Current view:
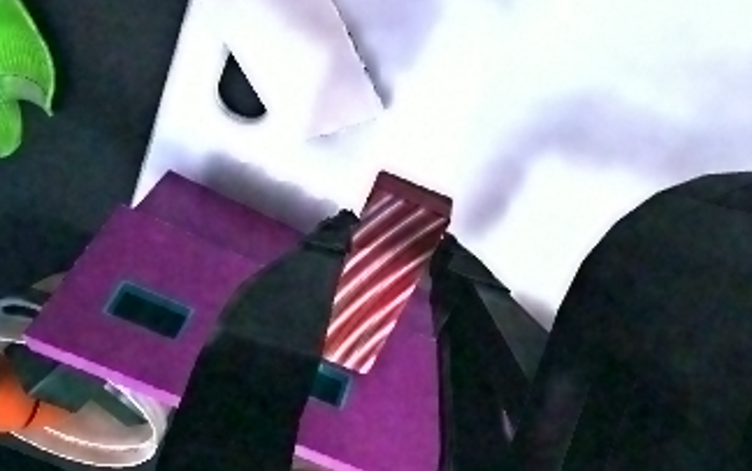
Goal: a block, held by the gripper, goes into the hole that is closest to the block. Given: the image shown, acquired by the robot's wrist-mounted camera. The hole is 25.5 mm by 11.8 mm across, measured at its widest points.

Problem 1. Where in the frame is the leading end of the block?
(338, 351)
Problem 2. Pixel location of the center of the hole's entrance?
(313, 379)
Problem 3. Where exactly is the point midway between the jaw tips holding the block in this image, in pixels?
(394, 229)
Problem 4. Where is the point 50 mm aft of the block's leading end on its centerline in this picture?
(385, 253)
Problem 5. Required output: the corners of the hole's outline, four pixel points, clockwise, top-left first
(288, 350), (350, 376), (339, 408), (275, 381)
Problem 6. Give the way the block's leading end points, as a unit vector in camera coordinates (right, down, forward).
[-0.36, 0.79, 0.49]
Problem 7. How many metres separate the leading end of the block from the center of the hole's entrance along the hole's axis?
Can't tell exactly at this size: roughly 0.0130 to 0.0370 m. A closer look would help.
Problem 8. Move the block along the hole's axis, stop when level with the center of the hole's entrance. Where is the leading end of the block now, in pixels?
(326, 361)
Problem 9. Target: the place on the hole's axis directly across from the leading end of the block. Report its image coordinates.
(324, 369)
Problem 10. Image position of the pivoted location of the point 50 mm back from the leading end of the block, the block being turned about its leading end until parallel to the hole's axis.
(383, 310)
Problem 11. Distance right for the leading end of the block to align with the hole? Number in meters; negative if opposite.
-0.0044
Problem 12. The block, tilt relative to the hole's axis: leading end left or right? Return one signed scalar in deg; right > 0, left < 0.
-2
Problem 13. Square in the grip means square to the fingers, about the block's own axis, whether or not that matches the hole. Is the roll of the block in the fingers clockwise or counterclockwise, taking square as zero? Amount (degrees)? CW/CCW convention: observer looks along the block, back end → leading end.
clockwise, 9 degrees
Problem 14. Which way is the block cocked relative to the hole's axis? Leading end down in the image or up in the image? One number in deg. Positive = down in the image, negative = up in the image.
23
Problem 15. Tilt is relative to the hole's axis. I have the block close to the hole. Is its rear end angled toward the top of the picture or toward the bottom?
Top
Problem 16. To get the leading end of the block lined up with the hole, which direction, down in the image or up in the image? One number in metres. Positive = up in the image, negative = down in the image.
-0.0067
